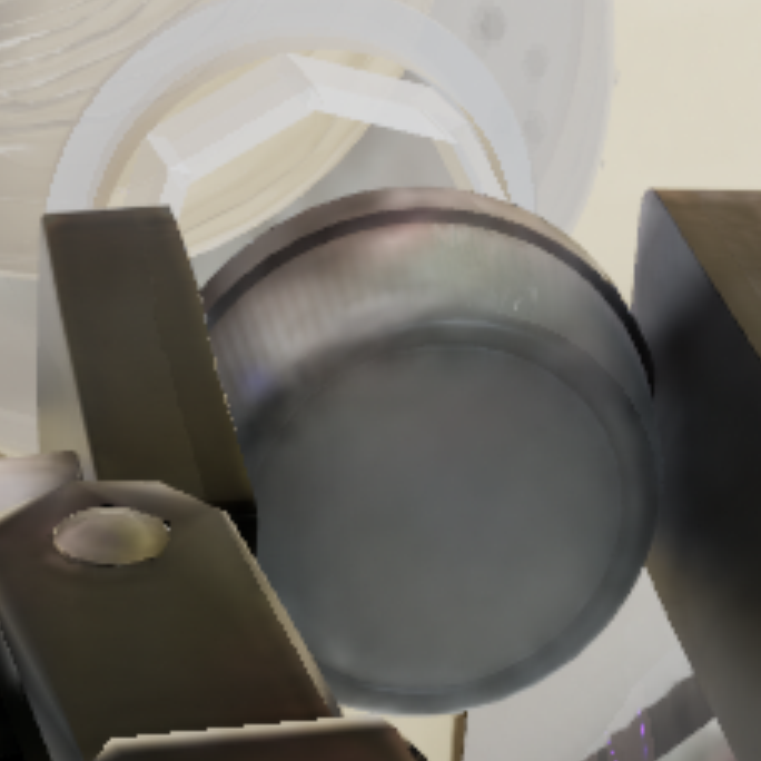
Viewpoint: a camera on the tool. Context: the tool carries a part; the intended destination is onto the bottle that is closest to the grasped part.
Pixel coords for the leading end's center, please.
[398, 425]

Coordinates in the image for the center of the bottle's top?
[330, 288]

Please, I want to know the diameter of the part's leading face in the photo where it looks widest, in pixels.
511

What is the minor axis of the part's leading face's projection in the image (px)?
452

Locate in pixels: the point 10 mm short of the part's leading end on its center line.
[431, 508]

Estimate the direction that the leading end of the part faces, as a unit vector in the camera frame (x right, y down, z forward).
[-0.08, -0.42, 0.91]

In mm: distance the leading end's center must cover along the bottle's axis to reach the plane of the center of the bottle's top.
4.3 mm

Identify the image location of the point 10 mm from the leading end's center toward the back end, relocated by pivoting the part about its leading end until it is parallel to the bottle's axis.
[448, 495]

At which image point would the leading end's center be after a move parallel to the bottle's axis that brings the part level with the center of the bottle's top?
[379, 397]

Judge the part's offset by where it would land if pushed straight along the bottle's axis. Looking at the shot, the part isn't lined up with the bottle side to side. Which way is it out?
Right

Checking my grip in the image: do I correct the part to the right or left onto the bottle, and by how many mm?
Left, 3.2 mm

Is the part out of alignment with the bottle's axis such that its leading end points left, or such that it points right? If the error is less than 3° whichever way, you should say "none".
right

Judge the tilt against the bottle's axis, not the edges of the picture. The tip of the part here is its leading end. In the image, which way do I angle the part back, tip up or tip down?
Tip down

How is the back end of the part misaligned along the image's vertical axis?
Tilted down

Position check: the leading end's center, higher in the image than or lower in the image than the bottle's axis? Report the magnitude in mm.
7.1 mm lower

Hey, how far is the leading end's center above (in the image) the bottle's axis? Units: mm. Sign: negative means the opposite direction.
-7.1
